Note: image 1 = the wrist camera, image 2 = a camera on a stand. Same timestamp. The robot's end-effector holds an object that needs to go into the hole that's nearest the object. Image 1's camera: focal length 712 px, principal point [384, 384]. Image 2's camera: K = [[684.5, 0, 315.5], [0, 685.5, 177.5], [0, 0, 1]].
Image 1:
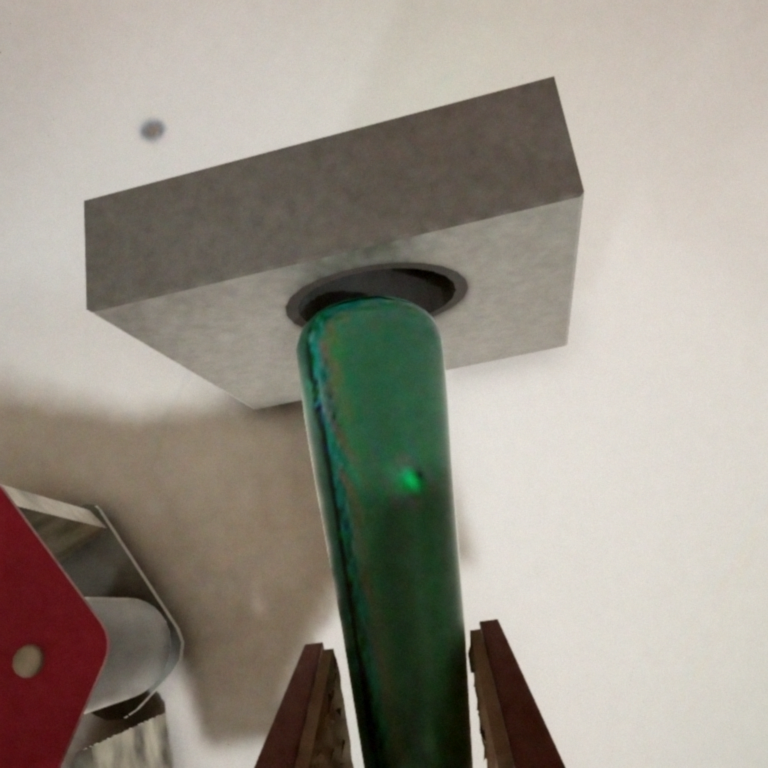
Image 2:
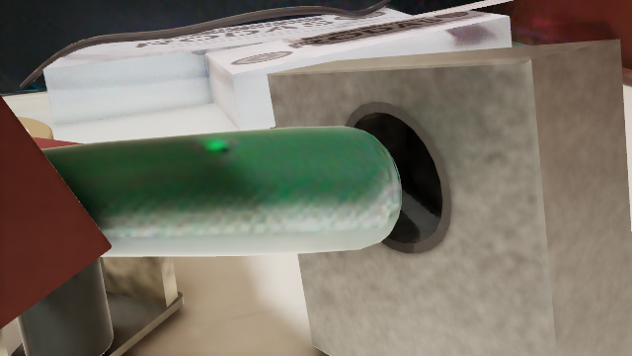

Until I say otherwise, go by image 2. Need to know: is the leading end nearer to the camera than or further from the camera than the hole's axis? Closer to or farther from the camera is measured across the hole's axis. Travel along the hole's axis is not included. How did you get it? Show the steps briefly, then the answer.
Image 2: leading end at [367, 187], hole at [390, 179]
Image 1: leading end at [366, 326], hole at [377, 301]
Let g be the gap along the axis, d the offset away from image 2's camera, and s the offset downward in image 2
s ≈ 0.3 mm
In image 2 it looks 5.9 mm out along the axis: 0.81 g + 0.58 d = 5.9
In image 1 it looks -3.2 mm across the axis (right is positive): -0.9 d + 0.43 s = -3.2
Solving: g = 4.6 mm, d = 3.7 mm
Final answer: further
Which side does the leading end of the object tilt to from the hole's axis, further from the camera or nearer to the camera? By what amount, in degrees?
further, 4°
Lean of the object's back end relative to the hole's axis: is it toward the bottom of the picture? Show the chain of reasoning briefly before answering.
Leading end at [367, 187]
50 mm back along its center line: [165, 198]
If it were straight, that would be at [169, 249]
The difference has a component of 49.2 px toward the top of the picture
At about 5.0 px/mm, that's 49.2 / 5.0 = 9.8 mm
Its back end leans asin(9.8 / 50) = 11° that way, so its leading end points toward the bottom of the picture
Final answer: no
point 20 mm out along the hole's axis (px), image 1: [390, 386]
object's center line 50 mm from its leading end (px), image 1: [393, 544]
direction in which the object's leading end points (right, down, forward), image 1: [-0.11, -0.87, 0.49]
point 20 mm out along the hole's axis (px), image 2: [320, 201]
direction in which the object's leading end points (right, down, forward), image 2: [0.84, -0.04, 0.54]
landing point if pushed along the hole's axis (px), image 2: [382, 182]
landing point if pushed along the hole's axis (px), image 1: [364, 307]
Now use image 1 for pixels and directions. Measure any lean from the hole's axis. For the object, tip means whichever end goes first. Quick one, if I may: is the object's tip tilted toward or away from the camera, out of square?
Away
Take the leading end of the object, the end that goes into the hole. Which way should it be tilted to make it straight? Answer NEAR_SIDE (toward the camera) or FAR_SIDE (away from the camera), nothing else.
NEAR_SIDE
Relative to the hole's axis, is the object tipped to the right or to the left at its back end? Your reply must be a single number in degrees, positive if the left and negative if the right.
1
